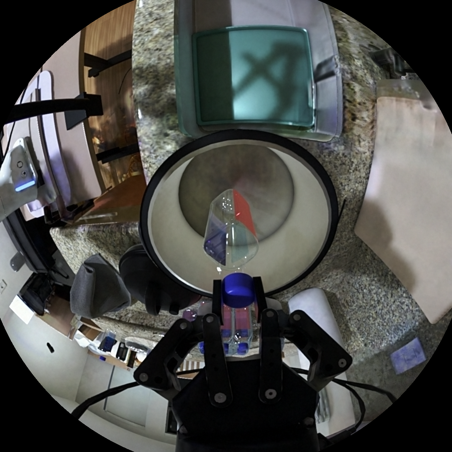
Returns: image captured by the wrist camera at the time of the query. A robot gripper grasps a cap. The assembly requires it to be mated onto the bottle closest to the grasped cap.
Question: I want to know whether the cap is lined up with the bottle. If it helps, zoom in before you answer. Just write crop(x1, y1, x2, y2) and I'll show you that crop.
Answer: crop(200, 220, 300, 320)
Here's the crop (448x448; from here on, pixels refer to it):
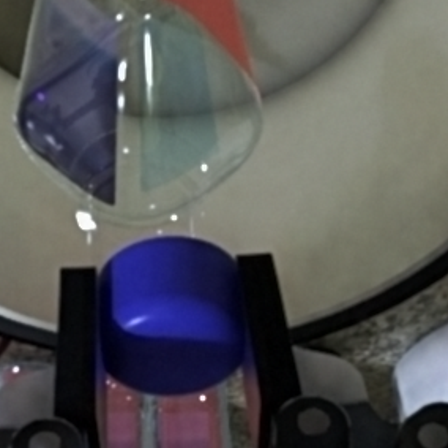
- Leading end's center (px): (170, 287)
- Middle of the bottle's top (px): (141, 252)
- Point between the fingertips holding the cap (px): (168, 290)
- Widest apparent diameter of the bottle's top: 109 px
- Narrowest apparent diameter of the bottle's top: 69 px
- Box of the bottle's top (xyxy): [87, 216, 195, 285]
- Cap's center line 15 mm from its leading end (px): (172, 341)
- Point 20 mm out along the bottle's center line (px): (143, 321)
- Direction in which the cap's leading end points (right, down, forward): [0.02, -0.46, 0.89]
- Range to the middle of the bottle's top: 17.9 cm
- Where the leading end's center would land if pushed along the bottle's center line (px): (167, 230)

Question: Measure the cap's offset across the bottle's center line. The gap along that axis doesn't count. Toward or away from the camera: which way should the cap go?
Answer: Away from the camera

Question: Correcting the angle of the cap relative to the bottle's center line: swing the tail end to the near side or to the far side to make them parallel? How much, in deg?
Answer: 6 degrees to the far side

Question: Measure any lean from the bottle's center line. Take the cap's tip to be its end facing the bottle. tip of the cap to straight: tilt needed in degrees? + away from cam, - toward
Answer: -6°

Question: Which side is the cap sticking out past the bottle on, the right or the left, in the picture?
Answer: right

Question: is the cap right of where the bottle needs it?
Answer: yes
